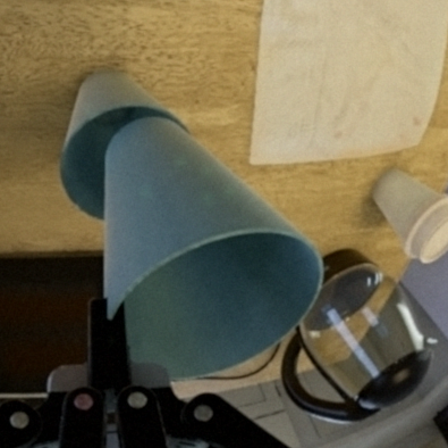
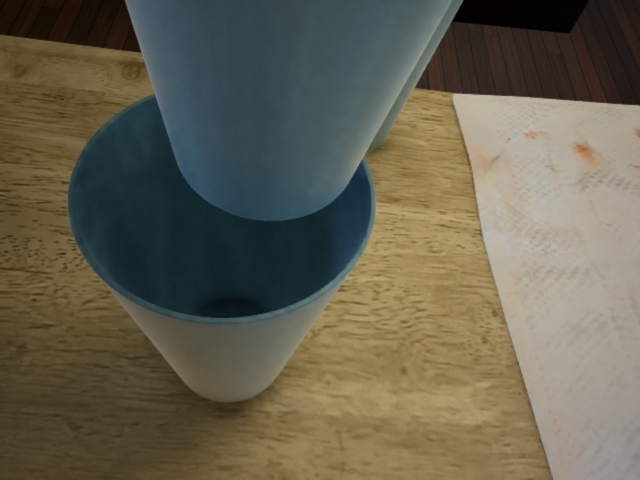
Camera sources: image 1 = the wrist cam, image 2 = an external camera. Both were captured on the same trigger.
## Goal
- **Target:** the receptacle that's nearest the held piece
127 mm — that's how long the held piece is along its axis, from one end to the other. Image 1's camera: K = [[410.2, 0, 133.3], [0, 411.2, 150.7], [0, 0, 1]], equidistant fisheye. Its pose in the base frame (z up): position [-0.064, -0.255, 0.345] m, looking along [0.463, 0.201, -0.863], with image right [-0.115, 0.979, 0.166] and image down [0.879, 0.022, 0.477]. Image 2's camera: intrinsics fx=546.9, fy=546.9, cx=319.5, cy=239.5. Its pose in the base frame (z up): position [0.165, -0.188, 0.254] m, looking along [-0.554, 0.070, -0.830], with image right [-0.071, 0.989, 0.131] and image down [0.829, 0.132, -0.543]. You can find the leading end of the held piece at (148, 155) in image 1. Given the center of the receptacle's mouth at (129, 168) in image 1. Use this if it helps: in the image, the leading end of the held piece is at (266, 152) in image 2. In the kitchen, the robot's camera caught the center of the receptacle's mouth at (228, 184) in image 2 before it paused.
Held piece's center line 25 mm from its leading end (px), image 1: (157, 176)
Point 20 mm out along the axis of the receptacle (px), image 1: (135, 186)
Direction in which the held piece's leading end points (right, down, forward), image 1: [-0.19, -0.48, 0.86]
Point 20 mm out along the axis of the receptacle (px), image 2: (227, 136)
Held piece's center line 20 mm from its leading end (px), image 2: (271, 102)
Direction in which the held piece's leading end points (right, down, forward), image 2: [-0.15, 0.54, 0.83]
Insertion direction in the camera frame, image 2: [-0.13, 0.54, 0.83]
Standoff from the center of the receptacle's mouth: 3.1 mm
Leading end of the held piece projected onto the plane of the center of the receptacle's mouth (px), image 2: (265, 159)
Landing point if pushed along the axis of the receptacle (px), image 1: (147, 152)
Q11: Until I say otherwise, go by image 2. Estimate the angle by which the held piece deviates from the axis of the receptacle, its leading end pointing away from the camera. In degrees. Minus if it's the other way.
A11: 0.1
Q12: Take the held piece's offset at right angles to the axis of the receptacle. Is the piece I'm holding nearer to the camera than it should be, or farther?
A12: It's farther than it should be.
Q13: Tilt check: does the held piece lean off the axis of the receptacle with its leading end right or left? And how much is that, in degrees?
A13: Left, 1.4°
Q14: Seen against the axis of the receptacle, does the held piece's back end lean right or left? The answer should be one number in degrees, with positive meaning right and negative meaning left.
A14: 1.4
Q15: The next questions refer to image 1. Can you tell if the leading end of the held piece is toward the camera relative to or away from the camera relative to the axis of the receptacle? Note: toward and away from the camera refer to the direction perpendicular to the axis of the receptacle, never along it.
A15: Toward
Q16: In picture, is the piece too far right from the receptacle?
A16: Yes
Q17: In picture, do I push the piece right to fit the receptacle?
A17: No
